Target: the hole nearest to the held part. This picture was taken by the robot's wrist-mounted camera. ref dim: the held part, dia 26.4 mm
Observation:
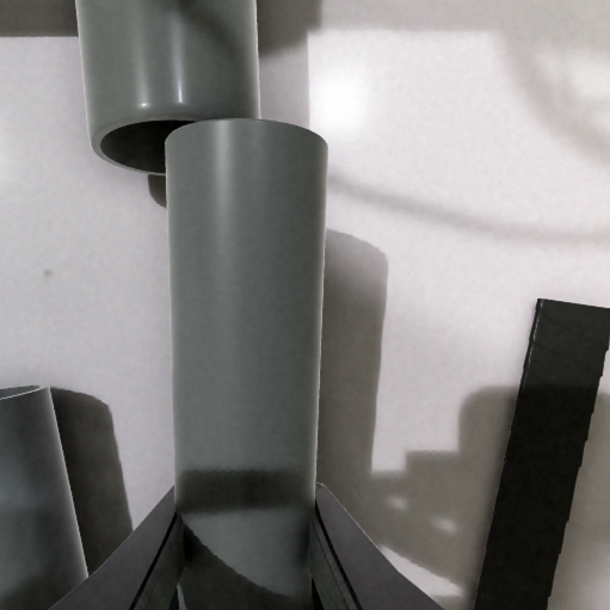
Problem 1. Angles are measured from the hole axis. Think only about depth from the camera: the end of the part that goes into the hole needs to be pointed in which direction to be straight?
Away from the camera

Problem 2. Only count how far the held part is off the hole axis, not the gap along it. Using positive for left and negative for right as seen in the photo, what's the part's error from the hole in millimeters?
-12 mm

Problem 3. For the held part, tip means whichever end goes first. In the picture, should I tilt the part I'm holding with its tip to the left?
Yes

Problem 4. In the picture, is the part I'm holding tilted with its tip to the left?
No

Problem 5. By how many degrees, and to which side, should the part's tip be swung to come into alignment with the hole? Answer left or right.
3 degrees, left

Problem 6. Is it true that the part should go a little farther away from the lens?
Yes

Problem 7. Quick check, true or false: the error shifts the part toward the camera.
True

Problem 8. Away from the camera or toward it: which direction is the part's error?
Toward the camera.
